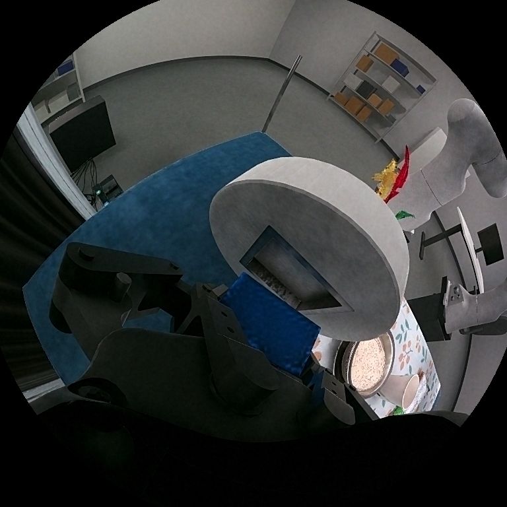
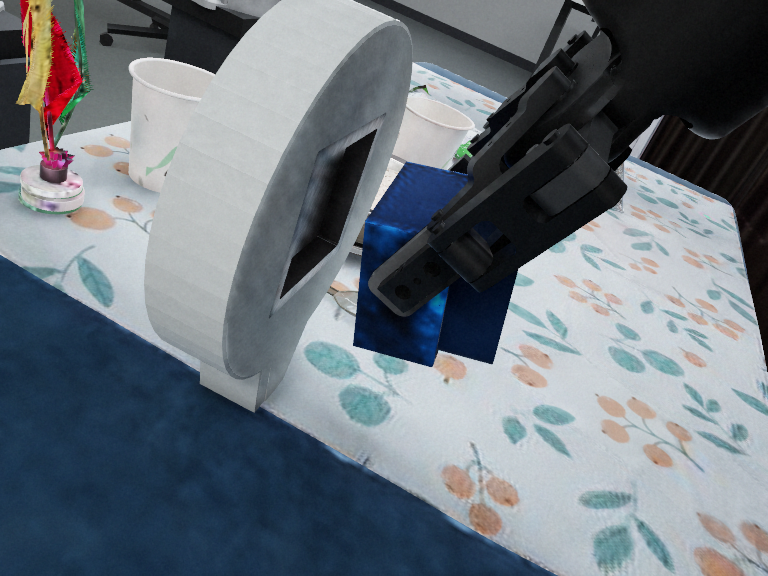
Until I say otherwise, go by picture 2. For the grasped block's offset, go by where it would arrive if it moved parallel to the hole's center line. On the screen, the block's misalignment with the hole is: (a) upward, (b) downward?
(b) downward
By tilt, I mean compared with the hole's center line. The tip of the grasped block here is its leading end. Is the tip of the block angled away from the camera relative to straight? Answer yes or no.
yes
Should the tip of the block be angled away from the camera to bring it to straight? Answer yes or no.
no
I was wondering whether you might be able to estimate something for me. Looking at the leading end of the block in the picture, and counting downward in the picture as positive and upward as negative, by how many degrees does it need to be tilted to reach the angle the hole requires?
-12°
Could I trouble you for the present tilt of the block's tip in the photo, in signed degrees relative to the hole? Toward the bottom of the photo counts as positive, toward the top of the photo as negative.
+12°
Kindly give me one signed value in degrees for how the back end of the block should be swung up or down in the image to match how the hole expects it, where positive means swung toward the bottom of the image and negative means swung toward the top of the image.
+12°
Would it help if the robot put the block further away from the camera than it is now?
No
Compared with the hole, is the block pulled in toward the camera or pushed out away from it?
Pushed out
